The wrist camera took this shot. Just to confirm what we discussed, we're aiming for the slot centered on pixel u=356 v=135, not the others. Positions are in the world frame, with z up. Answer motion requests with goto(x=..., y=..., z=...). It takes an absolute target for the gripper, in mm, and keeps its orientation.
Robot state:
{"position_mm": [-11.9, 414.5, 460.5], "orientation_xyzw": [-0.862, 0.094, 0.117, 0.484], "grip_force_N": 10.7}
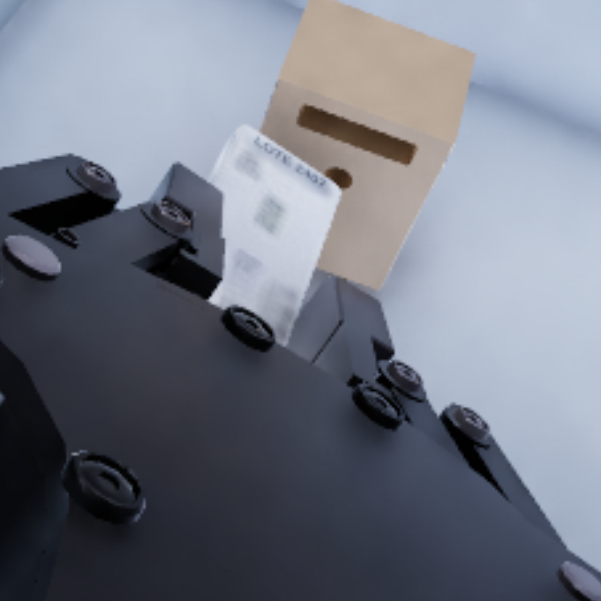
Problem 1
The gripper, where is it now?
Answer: [-11.9, 414.5, 460.5]
